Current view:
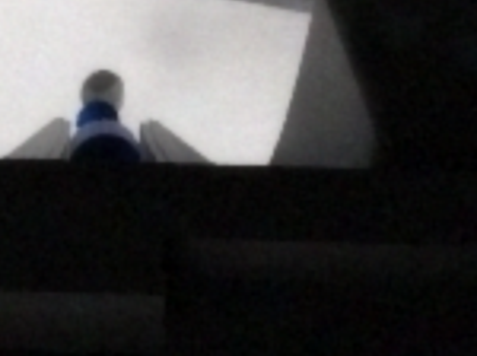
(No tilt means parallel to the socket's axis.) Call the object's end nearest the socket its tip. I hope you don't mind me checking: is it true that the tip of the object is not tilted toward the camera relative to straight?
Yes
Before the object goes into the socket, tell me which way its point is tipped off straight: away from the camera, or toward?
Away
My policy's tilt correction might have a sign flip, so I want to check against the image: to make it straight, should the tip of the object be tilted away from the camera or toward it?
The tip should be tilted toward the camera.
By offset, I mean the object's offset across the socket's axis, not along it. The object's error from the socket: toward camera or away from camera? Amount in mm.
Toward camera, 2.2 mm.
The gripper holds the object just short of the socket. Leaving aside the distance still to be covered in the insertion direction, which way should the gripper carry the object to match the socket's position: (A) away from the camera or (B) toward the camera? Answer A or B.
A
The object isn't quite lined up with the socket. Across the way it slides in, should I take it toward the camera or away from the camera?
away
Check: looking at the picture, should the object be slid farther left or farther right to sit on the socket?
Farther right
